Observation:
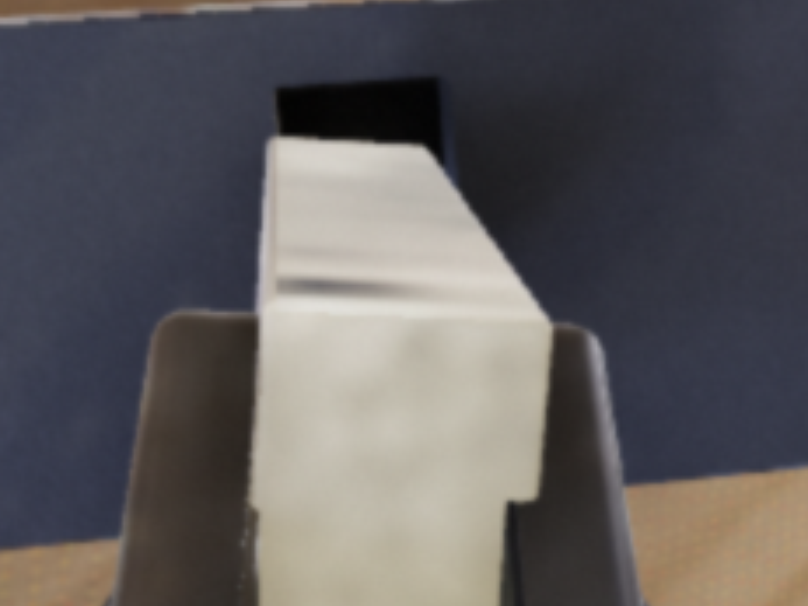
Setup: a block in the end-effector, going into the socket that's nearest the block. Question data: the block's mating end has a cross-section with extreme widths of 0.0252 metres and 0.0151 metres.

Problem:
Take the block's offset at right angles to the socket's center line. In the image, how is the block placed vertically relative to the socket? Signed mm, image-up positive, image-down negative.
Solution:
-3.3 mm
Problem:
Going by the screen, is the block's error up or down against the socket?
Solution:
The error is down on the screen.
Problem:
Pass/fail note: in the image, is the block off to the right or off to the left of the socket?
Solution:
Off to the left
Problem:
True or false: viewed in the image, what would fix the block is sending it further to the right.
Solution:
True
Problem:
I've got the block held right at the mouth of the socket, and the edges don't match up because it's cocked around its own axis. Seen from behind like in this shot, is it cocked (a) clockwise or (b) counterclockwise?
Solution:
a
